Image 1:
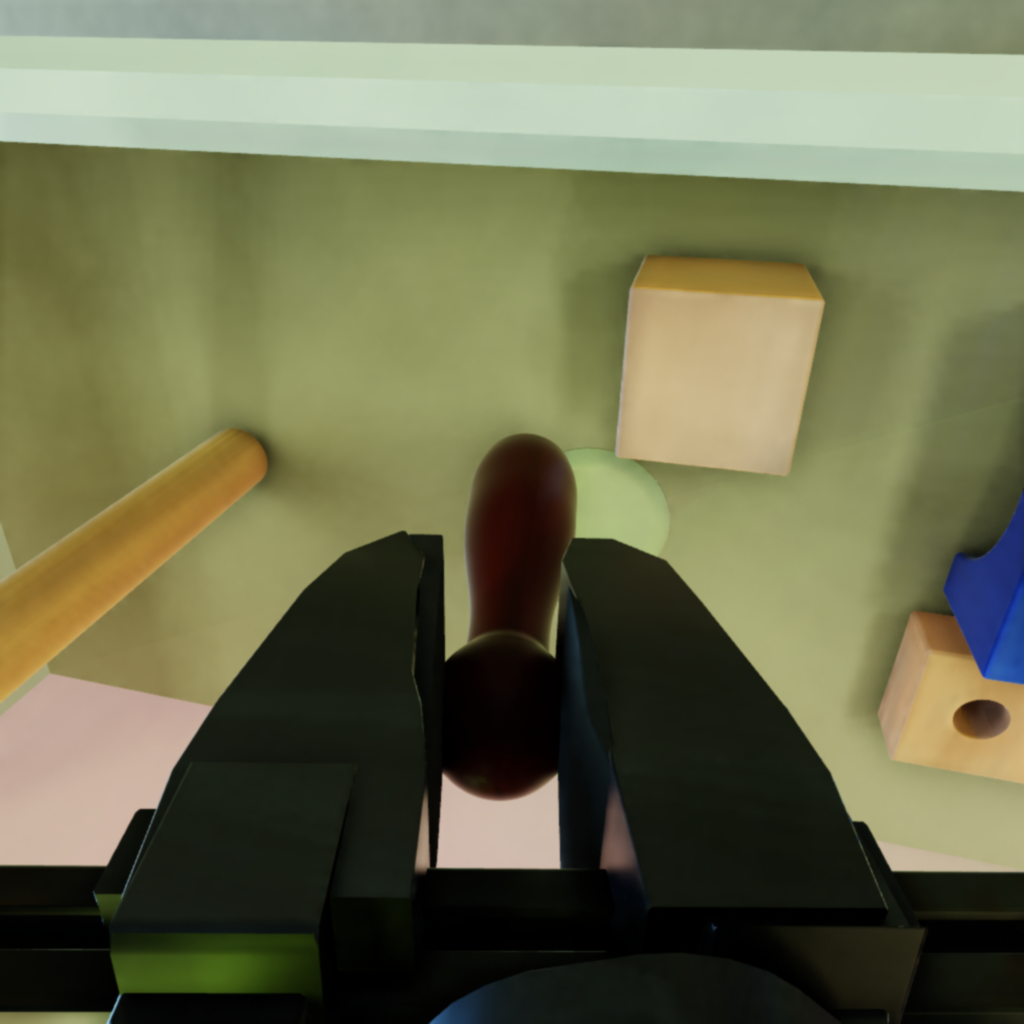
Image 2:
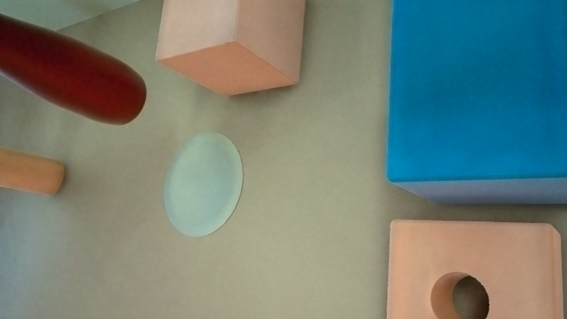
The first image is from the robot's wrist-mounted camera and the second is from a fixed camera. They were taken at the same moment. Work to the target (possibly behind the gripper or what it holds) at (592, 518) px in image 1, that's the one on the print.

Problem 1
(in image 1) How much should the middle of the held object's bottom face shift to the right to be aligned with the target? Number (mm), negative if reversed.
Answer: +15.9

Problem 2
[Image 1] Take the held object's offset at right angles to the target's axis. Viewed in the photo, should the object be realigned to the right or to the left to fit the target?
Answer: Right

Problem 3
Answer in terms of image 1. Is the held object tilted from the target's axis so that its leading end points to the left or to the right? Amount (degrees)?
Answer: 10° left

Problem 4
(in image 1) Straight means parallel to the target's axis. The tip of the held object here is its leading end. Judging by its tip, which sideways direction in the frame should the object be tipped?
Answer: Right

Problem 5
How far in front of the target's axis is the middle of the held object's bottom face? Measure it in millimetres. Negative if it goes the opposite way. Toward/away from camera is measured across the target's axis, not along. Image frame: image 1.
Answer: +17.6
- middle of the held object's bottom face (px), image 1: [525, 473]
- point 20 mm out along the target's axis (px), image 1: [578, 564]
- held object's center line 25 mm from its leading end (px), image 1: [518, 544]
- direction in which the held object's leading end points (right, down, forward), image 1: [0.06, -0.49, 0.87]
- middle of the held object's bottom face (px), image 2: [125, 98]
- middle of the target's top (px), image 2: [200, 183]
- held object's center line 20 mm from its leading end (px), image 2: [71, 74]
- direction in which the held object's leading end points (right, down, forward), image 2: [0.41, 0.21, 0.89]
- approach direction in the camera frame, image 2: [0.56, 0.22, 0.80]
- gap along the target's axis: 25.0 mm
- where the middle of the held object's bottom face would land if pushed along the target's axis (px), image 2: [185, 122]
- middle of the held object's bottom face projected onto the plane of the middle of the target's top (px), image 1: [550, 425]

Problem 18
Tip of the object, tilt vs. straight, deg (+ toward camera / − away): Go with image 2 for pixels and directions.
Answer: -10°

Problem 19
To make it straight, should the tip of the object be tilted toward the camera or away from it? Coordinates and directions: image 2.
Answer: The tip should be tilted 10° toward the camera.
